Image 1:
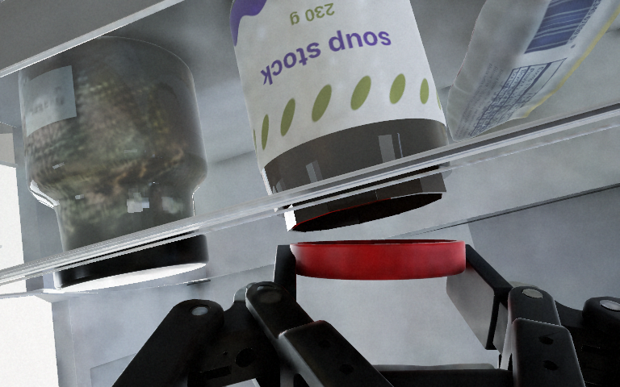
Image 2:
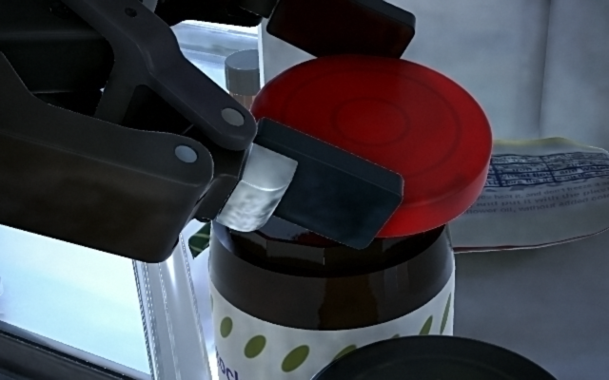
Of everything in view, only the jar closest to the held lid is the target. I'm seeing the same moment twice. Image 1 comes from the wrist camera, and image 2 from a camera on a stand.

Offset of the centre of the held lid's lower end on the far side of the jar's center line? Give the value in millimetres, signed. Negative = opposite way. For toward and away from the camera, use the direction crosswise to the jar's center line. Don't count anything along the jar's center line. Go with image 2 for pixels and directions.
1.8
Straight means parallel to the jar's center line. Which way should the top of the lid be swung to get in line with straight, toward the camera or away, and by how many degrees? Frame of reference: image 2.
Away from the camera, 10.6°
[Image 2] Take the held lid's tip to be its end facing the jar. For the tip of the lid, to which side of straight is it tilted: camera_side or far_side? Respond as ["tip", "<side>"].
["tip", "far_side"]
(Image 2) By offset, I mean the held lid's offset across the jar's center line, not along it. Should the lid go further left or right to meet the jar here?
left
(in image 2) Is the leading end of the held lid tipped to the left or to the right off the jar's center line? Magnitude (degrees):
left, 5.5°
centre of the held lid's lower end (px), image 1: (374, 241)
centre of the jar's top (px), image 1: (366, 215)
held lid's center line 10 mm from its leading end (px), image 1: (375, 268)
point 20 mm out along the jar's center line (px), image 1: (379, 270)
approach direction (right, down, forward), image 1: [-0.20, -0.96, 0.19]
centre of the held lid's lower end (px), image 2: (366, 153)
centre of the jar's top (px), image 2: (328, 188)
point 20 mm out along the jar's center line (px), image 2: (326, 121)
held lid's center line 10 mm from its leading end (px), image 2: (370, 124)
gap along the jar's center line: 9.3 mm
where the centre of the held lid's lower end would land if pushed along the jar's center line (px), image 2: (366, 183)
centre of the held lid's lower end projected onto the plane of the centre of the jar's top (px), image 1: (369, 217)
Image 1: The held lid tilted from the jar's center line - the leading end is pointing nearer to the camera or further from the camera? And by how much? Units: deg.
nearer, 4.5°
